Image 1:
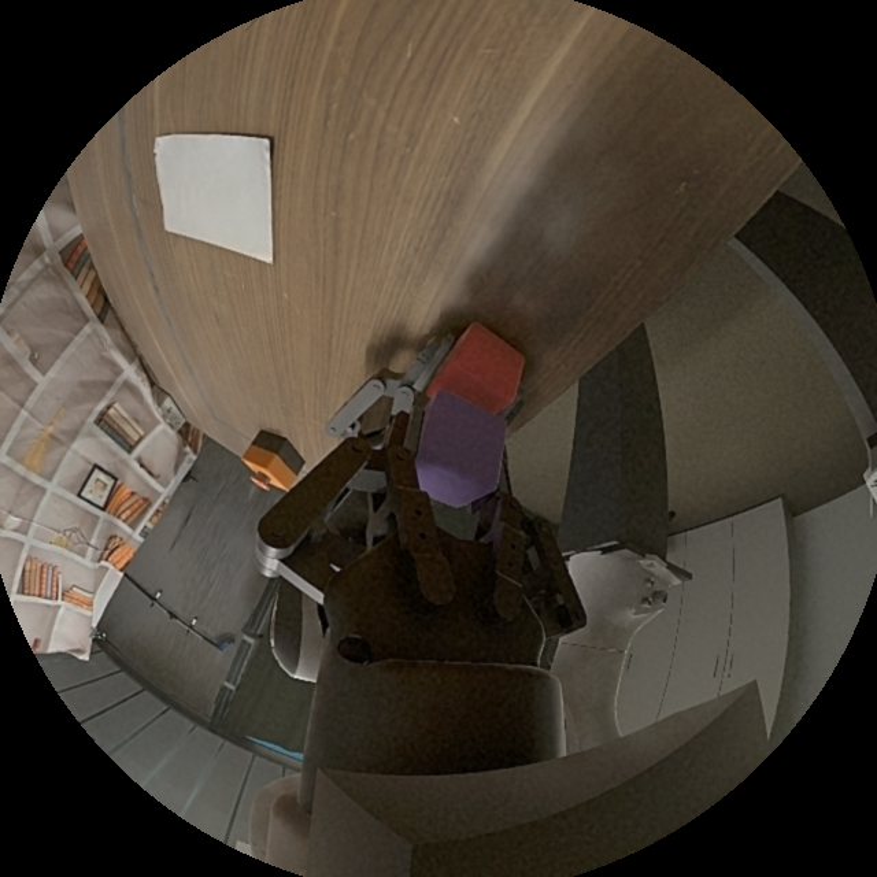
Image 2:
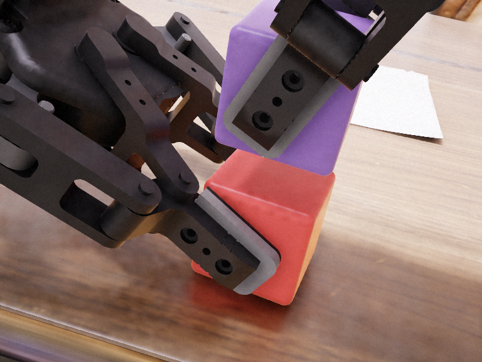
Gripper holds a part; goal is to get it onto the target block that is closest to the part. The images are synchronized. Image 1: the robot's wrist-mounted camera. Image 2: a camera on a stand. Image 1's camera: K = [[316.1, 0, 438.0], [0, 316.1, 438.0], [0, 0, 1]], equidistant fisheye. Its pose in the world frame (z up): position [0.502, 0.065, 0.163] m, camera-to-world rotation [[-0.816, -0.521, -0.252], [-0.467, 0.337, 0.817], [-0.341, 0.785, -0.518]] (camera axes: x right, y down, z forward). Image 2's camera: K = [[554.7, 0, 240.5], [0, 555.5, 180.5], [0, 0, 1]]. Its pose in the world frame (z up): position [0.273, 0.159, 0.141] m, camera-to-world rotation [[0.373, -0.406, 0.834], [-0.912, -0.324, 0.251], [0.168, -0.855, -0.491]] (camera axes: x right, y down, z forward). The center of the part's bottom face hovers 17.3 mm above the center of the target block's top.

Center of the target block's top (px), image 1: [467, 398]
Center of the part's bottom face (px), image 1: [458, 420]
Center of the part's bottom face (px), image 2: [284, 134]
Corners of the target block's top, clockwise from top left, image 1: [455, 361], [514, 402], [476, 429], [424, 396]
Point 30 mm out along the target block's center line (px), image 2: [291, 101]
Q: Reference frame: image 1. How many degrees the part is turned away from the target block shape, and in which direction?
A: 3° counterclockwise
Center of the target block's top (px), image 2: [274, 175]
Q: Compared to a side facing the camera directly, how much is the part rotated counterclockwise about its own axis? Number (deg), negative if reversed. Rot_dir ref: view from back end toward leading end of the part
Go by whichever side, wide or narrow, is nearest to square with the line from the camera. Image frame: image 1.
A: -19
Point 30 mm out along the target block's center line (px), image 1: [450, 438]
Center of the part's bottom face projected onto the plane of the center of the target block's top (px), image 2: [275, 175]
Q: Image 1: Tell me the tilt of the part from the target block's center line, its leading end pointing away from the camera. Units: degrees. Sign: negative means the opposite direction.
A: 0
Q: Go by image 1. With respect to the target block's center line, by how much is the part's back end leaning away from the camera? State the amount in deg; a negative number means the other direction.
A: 0
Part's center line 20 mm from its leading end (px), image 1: [450, 450]
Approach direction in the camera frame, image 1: [0.34, -0.78, 0.52]
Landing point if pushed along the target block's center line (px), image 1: [467, 398]
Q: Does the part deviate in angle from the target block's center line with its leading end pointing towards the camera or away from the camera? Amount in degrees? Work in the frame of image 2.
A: 6° away
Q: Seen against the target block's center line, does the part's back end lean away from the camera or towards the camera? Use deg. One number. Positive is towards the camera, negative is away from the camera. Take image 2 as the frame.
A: 6
